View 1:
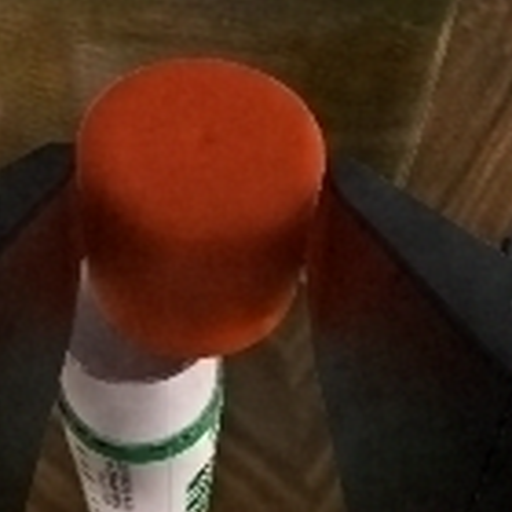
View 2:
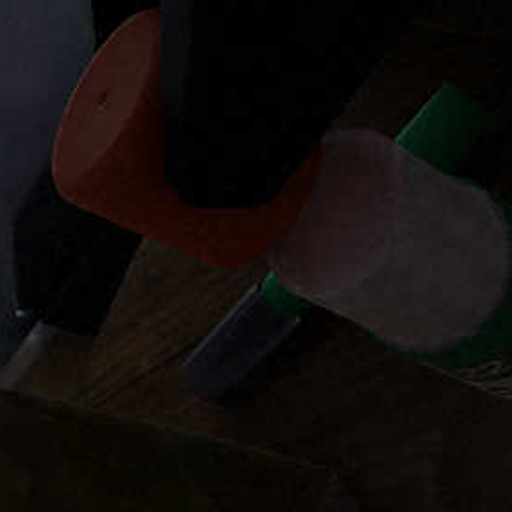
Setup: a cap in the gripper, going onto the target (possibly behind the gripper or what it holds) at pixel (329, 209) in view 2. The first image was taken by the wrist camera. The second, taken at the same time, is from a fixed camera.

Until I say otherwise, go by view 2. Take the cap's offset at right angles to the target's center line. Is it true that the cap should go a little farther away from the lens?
No
